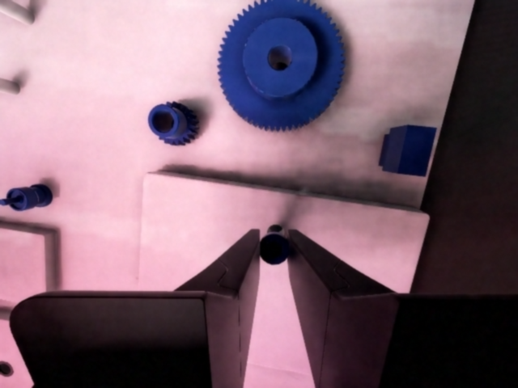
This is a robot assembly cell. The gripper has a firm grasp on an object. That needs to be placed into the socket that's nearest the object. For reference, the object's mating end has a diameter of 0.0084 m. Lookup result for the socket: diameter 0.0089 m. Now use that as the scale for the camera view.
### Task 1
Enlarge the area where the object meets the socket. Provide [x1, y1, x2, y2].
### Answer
[220, 200, 320, 300]
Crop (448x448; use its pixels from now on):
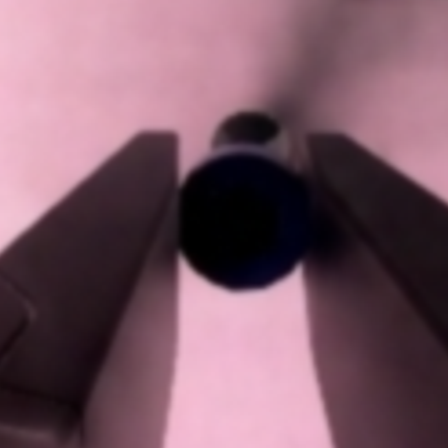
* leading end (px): (245, 173)
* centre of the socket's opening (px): (250, 148)
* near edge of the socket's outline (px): (251, 111)
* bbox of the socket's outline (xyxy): [212, 112, 287, 183]
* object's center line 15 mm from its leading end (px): (244, 194)
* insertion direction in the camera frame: [0.08, -0.17, 0.98]
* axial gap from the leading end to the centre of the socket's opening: 2 mm
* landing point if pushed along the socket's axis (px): (246, 168)
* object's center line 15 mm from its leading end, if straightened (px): (243, 224)
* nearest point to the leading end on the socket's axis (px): (249, 153)
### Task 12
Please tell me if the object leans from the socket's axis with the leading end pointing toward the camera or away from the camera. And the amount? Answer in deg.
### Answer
12 degrees away
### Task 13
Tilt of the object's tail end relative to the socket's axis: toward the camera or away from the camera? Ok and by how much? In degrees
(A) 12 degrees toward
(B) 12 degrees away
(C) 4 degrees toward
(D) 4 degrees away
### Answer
A
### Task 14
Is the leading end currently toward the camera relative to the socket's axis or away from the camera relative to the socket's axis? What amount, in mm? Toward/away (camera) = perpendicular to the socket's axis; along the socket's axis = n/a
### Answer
3 mm away
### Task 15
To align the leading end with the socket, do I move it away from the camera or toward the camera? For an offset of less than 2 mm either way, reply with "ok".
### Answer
toward
